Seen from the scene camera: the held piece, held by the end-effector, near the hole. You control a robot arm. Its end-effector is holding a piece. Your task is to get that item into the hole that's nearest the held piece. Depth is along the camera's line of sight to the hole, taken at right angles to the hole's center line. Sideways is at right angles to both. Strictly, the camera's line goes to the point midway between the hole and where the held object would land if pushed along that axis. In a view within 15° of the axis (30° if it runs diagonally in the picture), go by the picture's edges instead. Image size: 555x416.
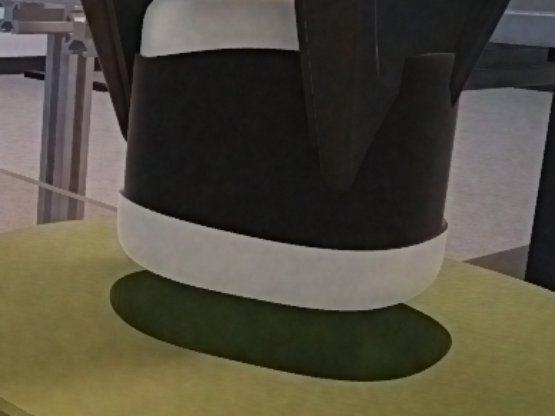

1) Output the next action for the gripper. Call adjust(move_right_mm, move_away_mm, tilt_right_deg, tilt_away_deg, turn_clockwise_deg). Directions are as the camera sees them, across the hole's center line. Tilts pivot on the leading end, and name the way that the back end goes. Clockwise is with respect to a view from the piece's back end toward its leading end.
adjust(0.9, -3.6, 0, 0, 0)
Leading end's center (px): (269, 262)
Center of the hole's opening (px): (272, 311)
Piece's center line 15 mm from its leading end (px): (282, 136)
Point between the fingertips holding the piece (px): (250, 180)
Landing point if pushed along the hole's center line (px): (265, 300)
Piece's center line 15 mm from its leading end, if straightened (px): (282, 136)
